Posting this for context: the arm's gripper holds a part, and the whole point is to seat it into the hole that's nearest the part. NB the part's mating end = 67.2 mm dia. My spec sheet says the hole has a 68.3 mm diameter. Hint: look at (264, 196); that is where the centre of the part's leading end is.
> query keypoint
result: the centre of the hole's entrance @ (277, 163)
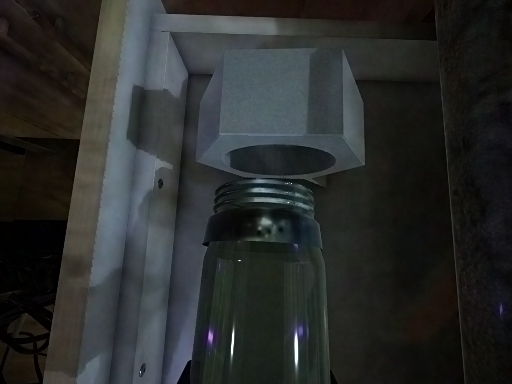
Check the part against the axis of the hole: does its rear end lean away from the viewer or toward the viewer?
Toward
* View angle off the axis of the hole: 75 degrees
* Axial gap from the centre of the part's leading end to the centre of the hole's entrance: 19.9 mm
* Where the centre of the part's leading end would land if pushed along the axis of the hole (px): (265, 165)
